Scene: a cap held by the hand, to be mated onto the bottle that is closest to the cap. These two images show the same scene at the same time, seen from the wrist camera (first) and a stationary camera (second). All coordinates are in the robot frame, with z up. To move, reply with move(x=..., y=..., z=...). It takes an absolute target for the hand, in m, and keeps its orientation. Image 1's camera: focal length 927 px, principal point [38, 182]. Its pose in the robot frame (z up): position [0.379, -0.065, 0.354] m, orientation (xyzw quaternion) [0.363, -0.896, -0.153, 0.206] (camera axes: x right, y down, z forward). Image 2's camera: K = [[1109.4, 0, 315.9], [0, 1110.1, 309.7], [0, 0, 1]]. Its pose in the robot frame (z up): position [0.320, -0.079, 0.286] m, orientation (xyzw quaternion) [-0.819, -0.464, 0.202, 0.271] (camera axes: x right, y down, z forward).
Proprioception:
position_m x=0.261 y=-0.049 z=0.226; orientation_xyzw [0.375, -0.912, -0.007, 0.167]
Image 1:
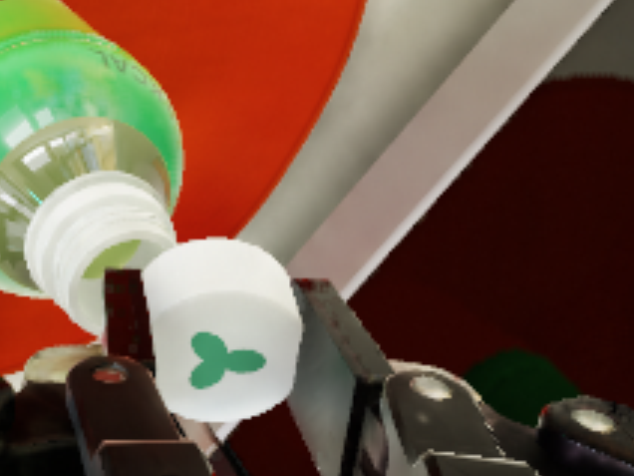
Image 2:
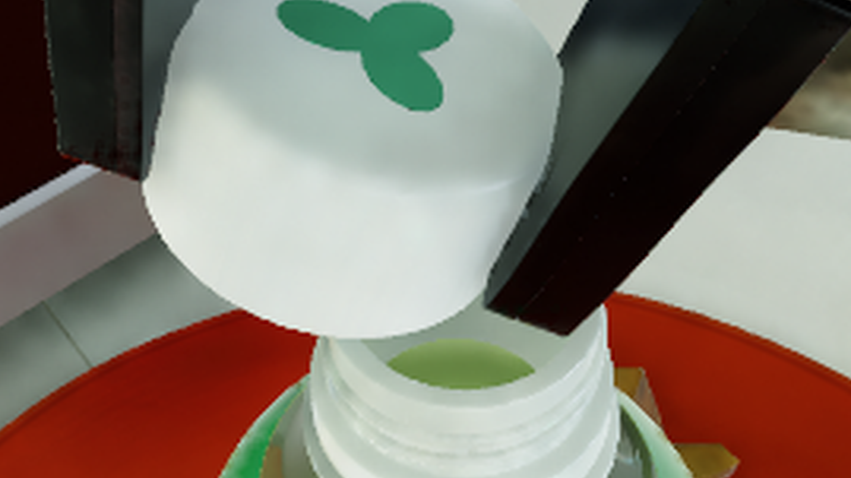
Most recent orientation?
[0.375, -0.912, -0.007, 0.167]
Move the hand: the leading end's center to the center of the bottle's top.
move(x=0.267, y=-0.039, z=0.213)
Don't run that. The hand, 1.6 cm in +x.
move(x=0.277, y=-0.049, z=0.226)
